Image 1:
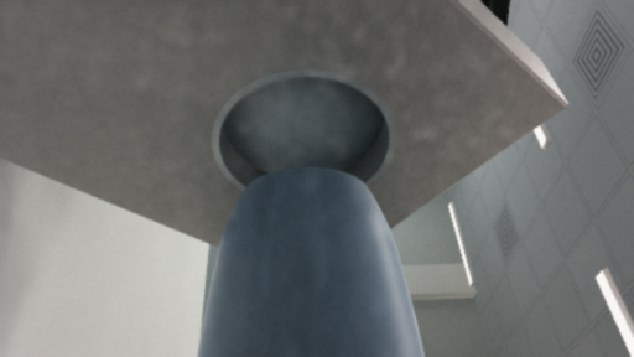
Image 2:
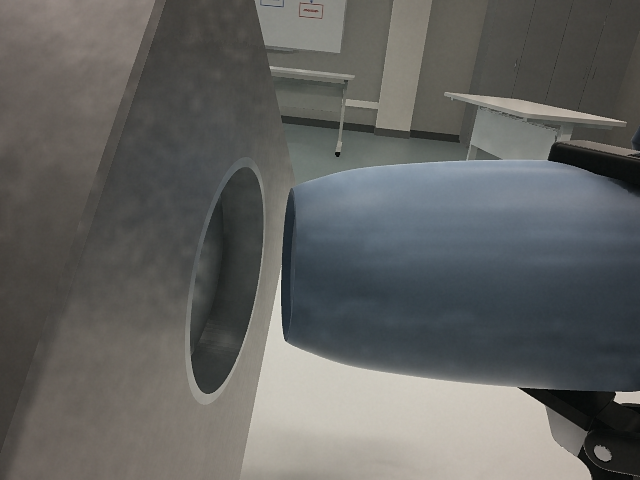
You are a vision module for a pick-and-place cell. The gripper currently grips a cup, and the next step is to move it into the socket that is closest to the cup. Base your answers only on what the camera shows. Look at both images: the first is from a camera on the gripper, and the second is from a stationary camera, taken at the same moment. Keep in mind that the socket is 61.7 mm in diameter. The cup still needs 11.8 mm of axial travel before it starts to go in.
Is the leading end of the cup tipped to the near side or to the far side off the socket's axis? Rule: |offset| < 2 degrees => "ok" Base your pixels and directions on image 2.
near side

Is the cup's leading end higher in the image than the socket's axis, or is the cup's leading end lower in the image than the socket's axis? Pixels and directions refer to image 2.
higher

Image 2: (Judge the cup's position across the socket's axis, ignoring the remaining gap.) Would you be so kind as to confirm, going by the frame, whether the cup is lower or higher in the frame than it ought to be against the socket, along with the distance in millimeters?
Higher, 6 mm

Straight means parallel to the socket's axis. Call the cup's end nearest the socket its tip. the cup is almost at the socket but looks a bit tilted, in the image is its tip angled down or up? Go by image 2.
its tip is angled down.

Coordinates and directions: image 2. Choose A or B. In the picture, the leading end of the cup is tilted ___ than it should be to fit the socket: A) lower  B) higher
A

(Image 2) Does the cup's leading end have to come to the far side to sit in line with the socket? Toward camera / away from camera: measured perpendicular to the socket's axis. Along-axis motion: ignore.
no

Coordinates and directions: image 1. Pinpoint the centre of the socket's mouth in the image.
(304, 147)

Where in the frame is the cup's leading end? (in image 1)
(305, 197)

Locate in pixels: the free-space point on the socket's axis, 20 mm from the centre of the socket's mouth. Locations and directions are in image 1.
(306, 187)

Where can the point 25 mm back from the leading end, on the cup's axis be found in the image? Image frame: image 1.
(307, 262)

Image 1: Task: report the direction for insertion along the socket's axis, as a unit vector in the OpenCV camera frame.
[-0.05, -0.72, 0.69]

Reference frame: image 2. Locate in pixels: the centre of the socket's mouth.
(234, 278)

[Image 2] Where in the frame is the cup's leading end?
(286, 263)

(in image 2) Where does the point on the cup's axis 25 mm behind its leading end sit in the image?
(366, 266)

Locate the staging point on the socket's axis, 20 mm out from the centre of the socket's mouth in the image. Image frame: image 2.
(305, 289)

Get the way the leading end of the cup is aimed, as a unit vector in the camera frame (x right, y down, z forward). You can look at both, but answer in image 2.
[-0.99, -0.04, -0.16]

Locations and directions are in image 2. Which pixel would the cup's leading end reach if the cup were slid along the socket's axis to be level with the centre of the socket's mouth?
(249, 258)

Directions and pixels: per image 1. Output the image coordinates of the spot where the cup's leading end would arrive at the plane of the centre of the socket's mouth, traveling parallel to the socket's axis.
(304, 174)
